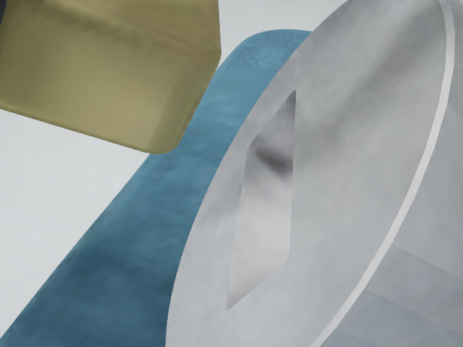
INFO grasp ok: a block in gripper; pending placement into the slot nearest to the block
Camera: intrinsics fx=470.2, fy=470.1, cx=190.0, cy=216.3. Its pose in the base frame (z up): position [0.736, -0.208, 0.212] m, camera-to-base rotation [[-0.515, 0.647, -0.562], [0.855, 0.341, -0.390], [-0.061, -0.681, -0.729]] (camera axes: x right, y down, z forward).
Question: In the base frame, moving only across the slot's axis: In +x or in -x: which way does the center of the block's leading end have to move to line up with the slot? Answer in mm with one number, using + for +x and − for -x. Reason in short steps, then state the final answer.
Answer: Move down in the image ≈ 27.7 mm, along [0.67, -0.19, -0.72]
Move away from the camera ≈ -4.8 mm, along [-0.67, -0.56, -0.48]
x: 27.7 × 0.67 + -4.8 × -0.67 = 21.8 mm
So: +21.8

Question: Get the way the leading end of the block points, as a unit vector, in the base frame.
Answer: [-0.45, 0.78, -0.43]

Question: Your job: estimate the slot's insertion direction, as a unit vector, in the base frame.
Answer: [-0.31, 0.81, -0.50]

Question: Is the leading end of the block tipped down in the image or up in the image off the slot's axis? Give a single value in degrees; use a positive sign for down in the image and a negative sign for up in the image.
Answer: -8

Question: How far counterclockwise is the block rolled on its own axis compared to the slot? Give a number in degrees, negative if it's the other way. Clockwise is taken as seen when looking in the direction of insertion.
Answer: +3

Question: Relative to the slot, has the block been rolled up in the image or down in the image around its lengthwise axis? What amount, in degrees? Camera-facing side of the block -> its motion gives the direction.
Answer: up, 3 degrees

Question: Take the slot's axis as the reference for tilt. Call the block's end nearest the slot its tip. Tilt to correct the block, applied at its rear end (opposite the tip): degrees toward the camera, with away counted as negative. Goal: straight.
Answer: -4°

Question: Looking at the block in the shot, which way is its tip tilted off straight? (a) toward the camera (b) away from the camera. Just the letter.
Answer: b

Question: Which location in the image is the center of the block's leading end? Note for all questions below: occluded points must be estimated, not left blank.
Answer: (200, 46)

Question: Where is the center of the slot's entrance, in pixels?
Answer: (263, 189)

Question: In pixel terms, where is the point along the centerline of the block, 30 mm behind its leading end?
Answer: (97, 6)

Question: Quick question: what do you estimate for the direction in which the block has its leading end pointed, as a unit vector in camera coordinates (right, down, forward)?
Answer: [0.93, 0.27, 0.26]

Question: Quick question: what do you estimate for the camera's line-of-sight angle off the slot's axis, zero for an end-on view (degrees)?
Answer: 70 degrees

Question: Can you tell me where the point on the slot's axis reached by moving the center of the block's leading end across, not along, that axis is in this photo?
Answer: (157, 135)

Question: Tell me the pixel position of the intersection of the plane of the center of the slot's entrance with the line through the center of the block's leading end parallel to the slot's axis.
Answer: (304, 105)
